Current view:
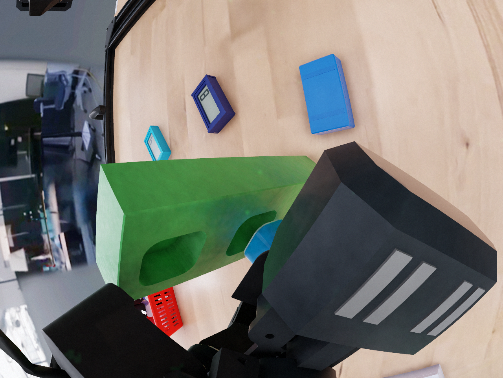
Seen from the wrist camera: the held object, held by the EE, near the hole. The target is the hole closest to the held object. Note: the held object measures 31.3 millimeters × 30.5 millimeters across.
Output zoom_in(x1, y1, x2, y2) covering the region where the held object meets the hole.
zoom_in(220, 180, 320, 280)
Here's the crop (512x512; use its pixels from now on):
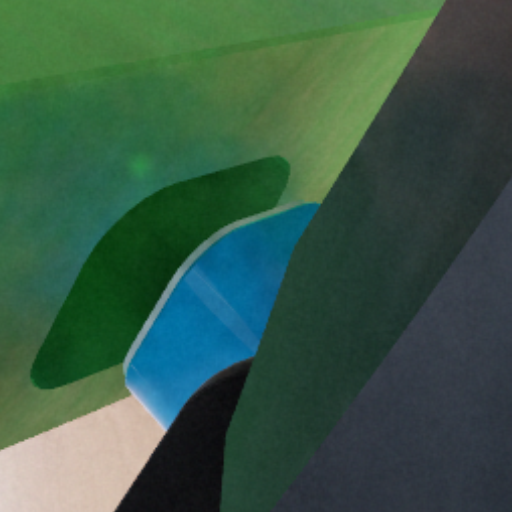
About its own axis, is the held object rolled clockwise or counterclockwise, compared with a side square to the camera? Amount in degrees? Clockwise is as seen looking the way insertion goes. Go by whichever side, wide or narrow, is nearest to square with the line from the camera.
Counterclockwise, 35.8°
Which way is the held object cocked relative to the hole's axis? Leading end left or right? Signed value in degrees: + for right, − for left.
-1.5
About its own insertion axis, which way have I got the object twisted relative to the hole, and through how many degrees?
Clockwise, through 2.4 degrees.
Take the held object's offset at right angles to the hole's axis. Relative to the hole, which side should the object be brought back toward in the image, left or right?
Left
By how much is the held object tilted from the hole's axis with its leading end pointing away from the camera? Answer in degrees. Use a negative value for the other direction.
-1.2
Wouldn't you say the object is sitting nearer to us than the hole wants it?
No
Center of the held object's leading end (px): [213, 283]
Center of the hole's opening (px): [163, 274]
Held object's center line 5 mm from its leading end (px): [239, 308]
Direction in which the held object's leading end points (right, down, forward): [-0.66, -0.60, 0.46]
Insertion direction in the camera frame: [-0.64, -0.60, 0.48]
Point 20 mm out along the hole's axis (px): [270, 386]
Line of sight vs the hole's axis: 68.3°
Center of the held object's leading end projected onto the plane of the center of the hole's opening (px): [207, 277]
